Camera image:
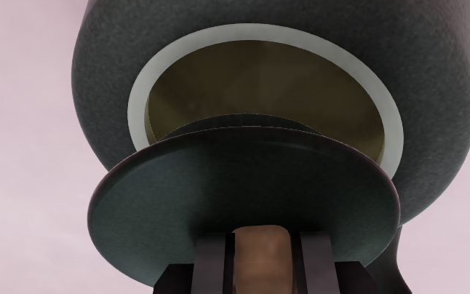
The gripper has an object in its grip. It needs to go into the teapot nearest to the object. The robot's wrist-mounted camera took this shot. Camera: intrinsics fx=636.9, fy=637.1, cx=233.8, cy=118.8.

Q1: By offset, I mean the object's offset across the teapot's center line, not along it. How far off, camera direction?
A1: 4.9 mm too far from the camera.
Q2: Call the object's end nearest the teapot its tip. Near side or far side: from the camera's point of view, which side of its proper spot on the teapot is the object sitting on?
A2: Far side
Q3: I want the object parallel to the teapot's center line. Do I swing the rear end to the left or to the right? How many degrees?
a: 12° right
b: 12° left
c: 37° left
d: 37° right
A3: b
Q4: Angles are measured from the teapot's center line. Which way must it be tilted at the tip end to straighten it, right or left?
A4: right
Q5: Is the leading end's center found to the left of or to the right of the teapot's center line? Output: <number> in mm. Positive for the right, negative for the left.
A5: -2.4
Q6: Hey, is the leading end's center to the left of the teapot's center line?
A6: yes
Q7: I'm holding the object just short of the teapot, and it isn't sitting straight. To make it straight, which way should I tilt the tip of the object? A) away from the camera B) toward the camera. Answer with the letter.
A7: A
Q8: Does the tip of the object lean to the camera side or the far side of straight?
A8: It leans to the camera side, by 7°.
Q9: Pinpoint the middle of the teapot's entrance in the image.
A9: (261, 140)
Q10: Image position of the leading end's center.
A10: (241, 178)
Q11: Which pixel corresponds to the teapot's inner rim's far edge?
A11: (245, 216)
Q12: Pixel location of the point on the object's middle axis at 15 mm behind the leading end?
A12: (244, 242)
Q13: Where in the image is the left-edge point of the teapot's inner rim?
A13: (143, 116)
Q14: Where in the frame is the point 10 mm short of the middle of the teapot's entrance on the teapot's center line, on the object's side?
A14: (254, 175)
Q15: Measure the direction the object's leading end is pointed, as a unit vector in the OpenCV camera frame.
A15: [-0.02, -0.76, 0.65]
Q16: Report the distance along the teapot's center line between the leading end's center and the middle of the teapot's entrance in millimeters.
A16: 7.2 mm
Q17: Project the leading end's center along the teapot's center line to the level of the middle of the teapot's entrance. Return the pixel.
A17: (247, 154)
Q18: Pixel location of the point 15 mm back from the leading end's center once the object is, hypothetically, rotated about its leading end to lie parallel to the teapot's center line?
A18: (229, 236)
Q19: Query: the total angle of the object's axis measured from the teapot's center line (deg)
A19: 13
